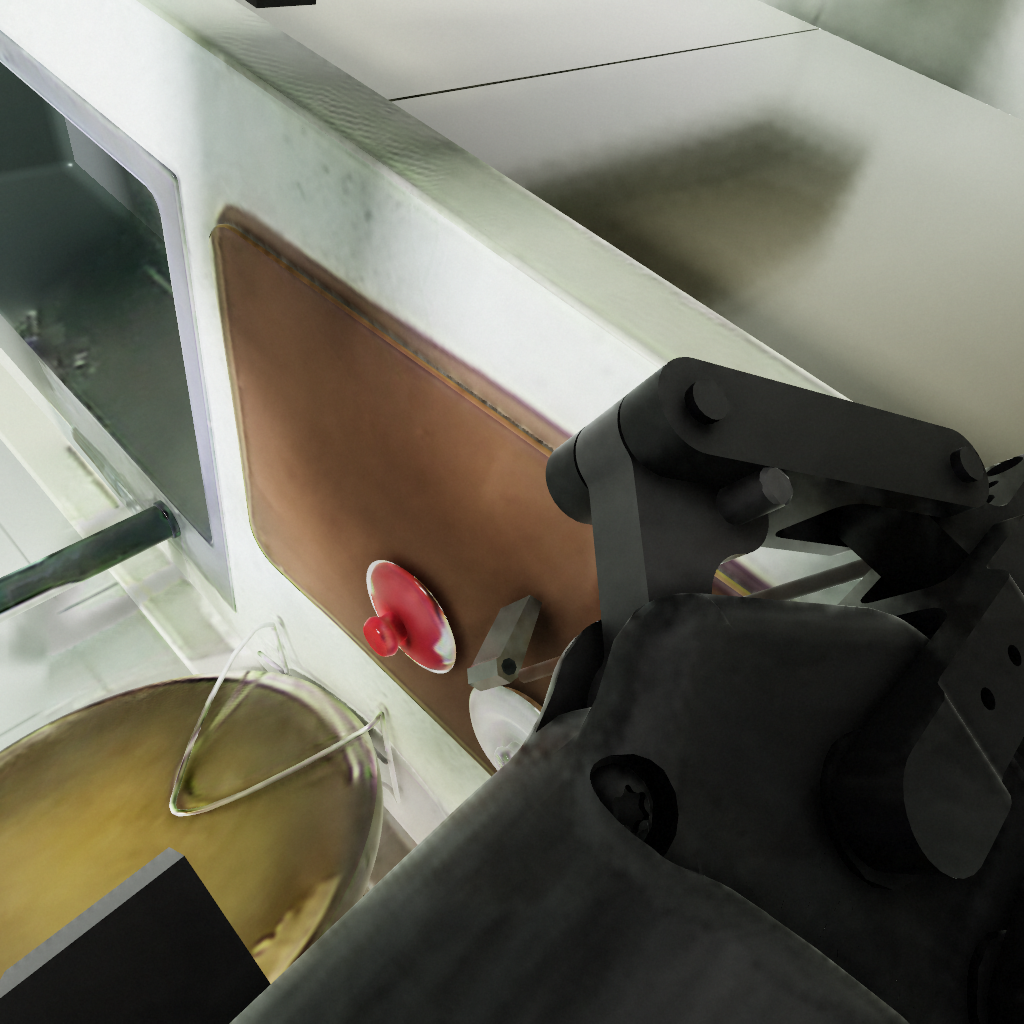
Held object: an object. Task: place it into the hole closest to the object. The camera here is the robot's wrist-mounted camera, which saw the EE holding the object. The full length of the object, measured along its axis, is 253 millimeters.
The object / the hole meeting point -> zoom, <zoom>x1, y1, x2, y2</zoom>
<zoom>480, 640, 580, 740</zoom>
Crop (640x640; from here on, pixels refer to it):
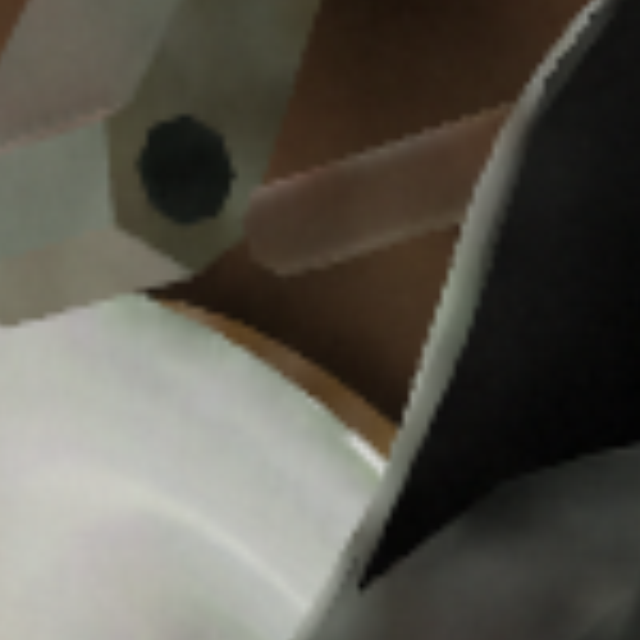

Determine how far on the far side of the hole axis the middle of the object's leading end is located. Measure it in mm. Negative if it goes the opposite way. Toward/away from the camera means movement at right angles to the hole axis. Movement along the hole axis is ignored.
-4.9

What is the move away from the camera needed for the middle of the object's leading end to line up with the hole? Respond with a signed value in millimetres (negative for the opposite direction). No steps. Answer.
+4.9

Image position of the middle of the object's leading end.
x=269, y=232

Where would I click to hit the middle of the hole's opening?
x=186, y=170

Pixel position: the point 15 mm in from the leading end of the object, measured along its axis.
x=382, y=196

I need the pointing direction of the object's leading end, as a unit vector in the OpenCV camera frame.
[-0.48, 0.34, 0.81]

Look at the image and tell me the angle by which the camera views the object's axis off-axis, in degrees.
31

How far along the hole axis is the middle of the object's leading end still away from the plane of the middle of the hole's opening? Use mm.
16.8 mm

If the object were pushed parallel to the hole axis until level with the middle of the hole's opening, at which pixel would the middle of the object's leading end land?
x=150, y=266
